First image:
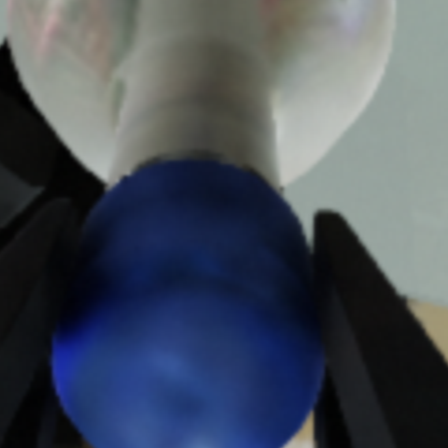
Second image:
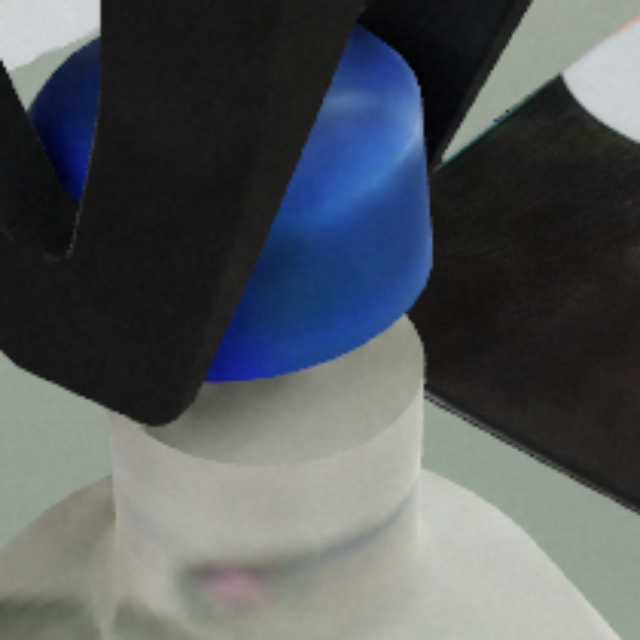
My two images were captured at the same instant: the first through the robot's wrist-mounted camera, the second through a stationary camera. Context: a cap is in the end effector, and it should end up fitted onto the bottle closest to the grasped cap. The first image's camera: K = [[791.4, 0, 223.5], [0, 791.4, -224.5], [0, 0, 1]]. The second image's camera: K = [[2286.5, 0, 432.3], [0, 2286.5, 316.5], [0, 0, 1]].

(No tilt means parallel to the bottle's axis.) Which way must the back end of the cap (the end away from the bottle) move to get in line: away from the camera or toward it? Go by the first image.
Away from the camera
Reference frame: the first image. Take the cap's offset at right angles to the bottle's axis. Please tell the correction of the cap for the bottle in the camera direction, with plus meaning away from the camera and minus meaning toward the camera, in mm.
+2.2 mm
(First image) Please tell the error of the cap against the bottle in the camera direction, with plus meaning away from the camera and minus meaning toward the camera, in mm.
-2.2 mm
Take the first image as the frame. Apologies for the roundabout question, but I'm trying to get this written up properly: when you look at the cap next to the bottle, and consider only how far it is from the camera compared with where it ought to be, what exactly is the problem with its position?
It's too close to the camera
